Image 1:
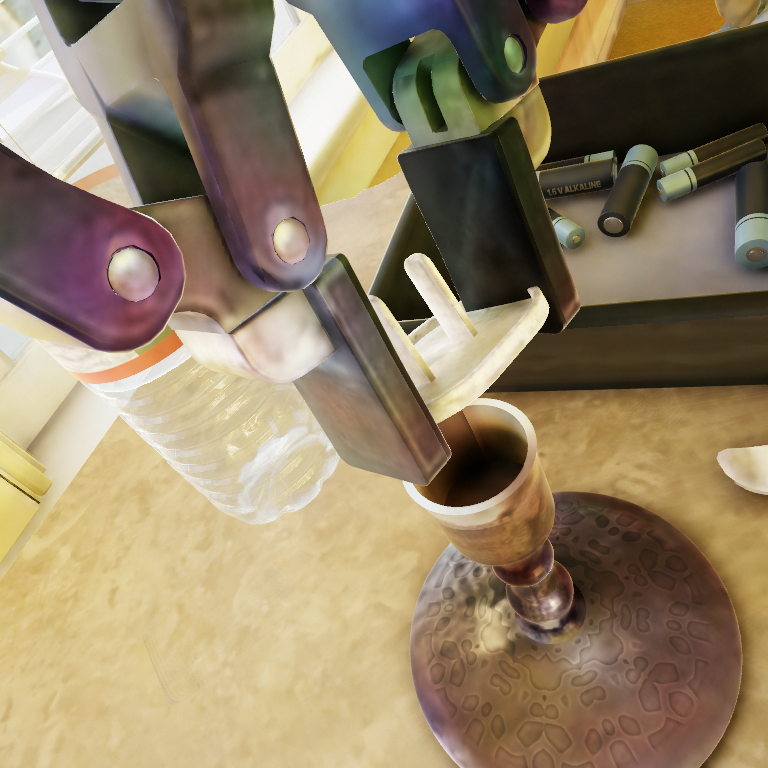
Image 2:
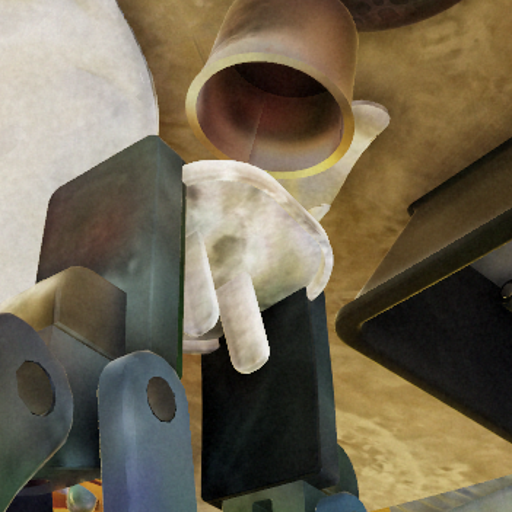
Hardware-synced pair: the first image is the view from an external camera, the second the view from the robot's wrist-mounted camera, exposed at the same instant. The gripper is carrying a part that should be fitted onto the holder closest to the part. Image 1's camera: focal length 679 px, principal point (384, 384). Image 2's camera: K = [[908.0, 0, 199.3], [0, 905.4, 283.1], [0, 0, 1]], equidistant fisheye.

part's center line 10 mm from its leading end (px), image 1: (417, 319)
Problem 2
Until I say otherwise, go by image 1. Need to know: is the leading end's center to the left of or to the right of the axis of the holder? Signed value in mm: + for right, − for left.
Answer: 4
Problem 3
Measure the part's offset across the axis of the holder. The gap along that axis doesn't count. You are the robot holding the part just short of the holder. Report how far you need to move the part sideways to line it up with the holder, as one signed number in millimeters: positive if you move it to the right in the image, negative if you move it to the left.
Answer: -4 mm
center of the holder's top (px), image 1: (466, 452)
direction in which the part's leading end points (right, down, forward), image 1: [0.55, 0.77, 0.31]
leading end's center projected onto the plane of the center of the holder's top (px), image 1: (493, 458)
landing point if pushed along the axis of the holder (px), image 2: (243, 134)
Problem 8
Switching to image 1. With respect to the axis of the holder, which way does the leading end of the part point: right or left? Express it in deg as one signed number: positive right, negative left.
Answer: 7
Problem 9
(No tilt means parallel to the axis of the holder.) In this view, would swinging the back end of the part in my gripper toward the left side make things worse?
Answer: Yes
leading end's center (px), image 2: (206, 257)
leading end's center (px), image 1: (448, 365)
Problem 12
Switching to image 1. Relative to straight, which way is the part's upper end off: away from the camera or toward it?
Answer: Its upper end is off away from the camera.
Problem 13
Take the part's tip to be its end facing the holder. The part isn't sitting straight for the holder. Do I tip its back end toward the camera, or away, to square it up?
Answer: Toward
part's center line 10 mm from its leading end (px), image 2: (217, 304)
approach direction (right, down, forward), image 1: [0.38, 0.64, 0.66]
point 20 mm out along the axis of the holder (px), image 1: (434, 391)
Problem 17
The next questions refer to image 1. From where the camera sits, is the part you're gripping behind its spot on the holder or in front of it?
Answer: In front
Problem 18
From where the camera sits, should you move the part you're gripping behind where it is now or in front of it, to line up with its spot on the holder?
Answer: Behind
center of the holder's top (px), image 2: (269, 119)
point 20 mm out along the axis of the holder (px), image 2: (246, 204)
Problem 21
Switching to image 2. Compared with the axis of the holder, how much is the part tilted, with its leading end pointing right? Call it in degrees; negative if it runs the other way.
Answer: -21
